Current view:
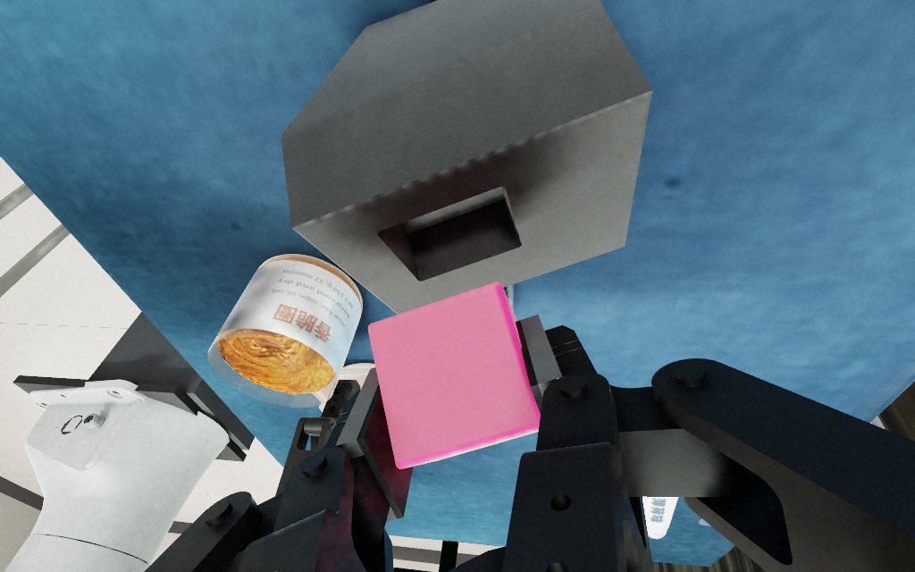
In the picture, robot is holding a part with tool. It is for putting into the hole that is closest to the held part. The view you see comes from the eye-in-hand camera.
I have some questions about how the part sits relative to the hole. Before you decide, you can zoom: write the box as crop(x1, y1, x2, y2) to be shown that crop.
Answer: crop(270, 120, 680, 530)
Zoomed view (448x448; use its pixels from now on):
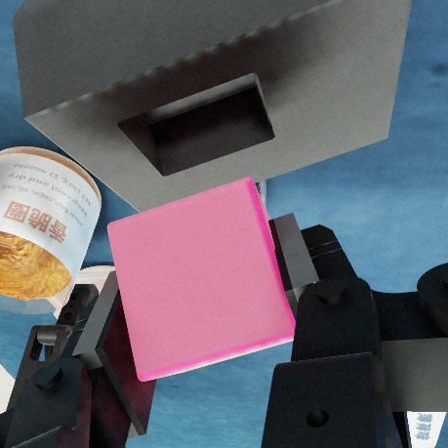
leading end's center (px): (194, 216)
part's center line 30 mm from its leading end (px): (226, 332)
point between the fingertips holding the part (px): (213, 285)
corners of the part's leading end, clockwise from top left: (104, 223), (251, 174), (267, 211), (152, 248)
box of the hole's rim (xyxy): [115, 71, 275, 177]
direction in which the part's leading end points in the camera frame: [-0.26, -0.90, 0.34]
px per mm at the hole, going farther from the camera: 1.7
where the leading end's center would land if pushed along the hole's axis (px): (171, 125)
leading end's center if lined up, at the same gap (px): (228, 218)
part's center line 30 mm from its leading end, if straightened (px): (224, 331)
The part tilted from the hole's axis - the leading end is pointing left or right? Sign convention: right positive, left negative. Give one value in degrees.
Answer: -1
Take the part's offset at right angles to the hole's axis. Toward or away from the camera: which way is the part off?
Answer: Toward the camera
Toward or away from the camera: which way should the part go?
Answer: Away from the camera
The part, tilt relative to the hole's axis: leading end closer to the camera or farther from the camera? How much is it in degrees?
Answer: closer, 4°
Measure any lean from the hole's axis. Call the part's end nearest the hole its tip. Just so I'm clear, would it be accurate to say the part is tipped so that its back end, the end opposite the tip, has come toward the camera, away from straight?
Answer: No
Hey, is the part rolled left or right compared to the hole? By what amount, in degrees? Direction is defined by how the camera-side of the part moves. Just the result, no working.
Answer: right, 1°
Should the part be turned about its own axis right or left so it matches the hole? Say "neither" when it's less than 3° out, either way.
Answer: neither
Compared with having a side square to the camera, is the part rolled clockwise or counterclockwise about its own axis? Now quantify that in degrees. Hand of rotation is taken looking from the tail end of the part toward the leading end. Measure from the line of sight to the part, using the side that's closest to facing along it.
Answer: counterclockwise, 10°
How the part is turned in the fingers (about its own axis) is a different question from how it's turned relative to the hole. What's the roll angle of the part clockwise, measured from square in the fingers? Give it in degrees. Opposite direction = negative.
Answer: 1
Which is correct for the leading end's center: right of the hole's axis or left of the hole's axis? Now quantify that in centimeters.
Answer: left, 0.87 cm
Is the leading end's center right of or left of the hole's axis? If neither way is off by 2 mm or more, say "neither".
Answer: left
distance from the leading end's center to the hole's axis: 1.20 cm
